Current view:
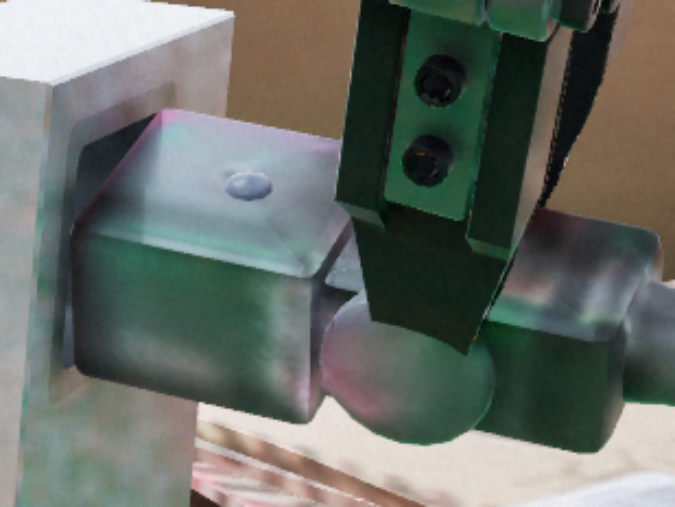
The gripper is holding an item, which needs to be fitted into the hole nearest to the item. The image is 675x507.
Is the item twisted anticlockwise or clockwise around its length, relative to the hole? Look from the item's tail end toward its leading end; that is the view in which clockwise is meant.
anticlockwise

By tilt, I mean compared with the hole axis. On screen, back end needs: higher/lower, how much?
Higher, 4°

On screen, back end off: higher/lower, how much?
Lower, 4°

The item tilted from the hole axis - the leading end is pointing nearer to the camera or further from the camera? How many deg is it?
further, 3°

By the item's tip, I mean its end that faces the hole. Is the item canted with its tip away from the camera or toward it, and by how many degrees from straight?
Tip away from the camera, 3°

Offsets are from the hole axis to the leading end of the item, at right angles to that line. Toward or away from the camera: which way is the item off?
Toward the camera

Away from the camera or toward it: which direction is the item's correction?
Away from the camera.
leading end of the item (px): (115, 237)
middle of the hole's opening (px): (115, 236)
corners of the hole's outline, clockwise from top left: (78, 148), (166, 108), (148, 314), (60, 374)
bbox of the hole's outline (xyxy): [60, 108, 166, 374]
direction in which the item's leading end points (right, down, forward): [-0.91, -0.20, 0.37]
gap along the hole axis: 1.3 mm
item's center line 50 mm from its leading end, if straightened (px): (506, 294)
